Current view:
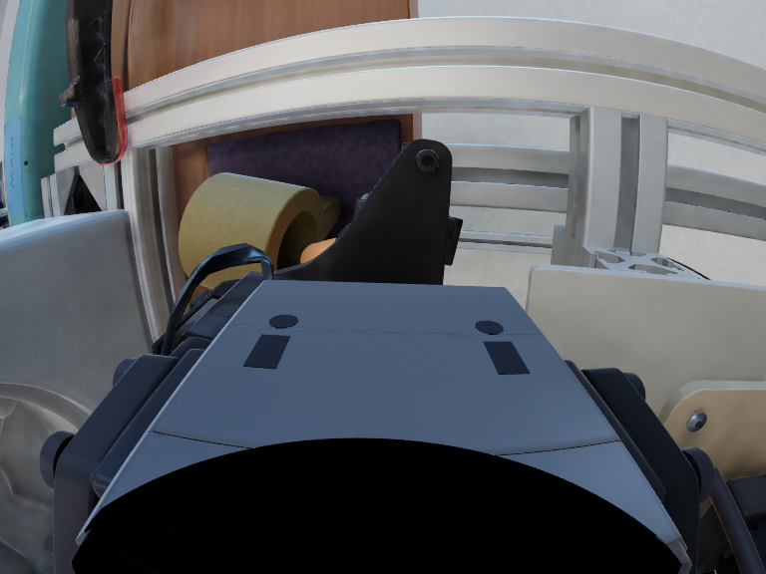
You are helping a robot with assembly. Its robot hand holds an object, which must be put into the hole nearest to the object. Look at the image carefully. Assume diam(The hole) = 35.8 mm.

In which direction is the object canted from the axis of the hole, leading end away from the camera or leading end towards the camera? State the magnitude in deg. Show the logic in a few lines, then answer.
If it were straight, the object would be seen about 66° from end-on
It's seen about 60° from end-on
Its rear end leans 66 - 60 = 6° towards the camera, so its leading end points away from the camera
So: 6 degrees away
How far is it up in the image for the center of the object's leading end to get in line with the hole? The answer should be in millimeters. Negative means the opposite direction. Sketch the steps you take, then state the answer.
Leading end at [303, 257], hole at [298, 251]
Gap along the axis ≈ 4.8 mm
Pushed straight in, it lands at [293, 254]
Its miss has a component of 4.1 px down in the image
Scale that way ≈ 2.33 px/mm
Offset = 4.1 / 2.33 = 1.8 mm
So: 1.8
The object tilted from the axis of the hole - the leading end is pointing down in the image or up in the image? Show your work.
Leading end at [303, 257]
10 mm back along its center line: [323, 262]
If it were straight, that would be at [324, 263]
The difference has a component of 0.7 px up in the image
At about 2.44 px/mm, that's 0.7 / 2.44 = 0.3 mm
Its rear end leans asin(0.3 / 10) = 2° that way, so its leading end points down in the image
So: down
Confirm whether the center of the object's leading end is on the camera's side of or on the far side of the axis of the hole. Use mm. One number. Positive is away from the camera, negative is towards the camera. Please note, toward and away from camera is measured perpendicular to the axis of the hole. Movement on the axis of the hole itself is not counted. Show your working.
Leading end at [303, 257], hole at [298, 251]
Gap along the axis ≈ 4.8 mm
Pushed straight in, it lands at [293, 254]
Its miss has a component of 4.0 px towards the camera
Scale that way ≈ 0.98 px/mm
Offset = 4.0 / 0.98 = 4.1 mm
So: -4.1
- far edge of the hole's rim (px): [313, 255]
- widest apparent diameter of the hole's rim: 82 px
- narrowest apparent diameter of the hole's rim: 34 px
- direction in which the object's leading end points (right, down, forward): [-0.93, -0.24, 0.29]
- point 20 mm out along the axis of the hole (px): [340, 263]
